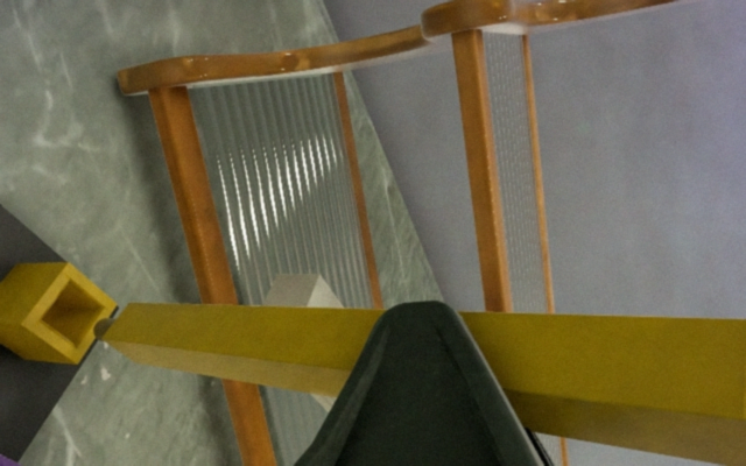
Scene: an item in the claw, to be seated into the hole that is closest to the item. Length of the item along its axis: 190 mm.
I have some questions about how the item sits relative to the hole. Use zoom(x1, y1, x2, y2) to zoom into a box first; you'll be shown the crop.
zoom(0, 250, 190, 440)
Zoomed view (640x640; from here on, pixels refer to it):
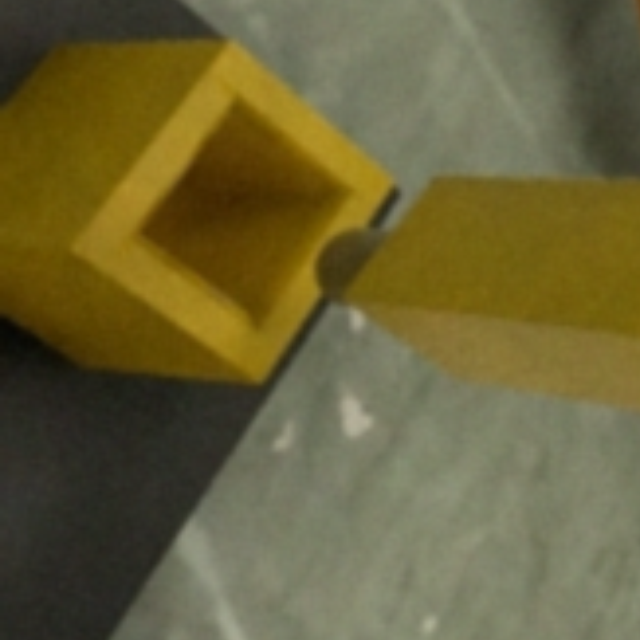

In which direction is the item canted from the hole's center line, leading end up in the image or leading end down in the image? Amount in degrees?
0.9° up
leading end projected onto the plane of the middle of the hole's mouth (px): (266, 262)
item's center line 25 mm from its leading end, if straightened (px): (517, 275)
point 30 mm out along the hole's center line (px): (448, 219)
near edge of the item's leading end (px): (308, 264)
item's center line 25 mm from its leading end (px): (460, 277)

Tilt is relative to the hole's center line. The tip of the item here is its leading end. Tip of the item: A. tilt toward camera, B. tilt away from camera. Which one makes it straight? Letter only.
A
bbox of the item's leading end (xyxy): [308, 232, 375, 299]
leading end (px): (342, 266)
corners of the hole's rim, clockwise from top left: (237, 99), (347, 191), (257, 325), (135, 235)

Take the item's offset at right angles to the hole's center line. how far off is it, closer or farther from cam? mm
farther, 2.9 mm
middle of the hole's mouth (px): (247, 212)
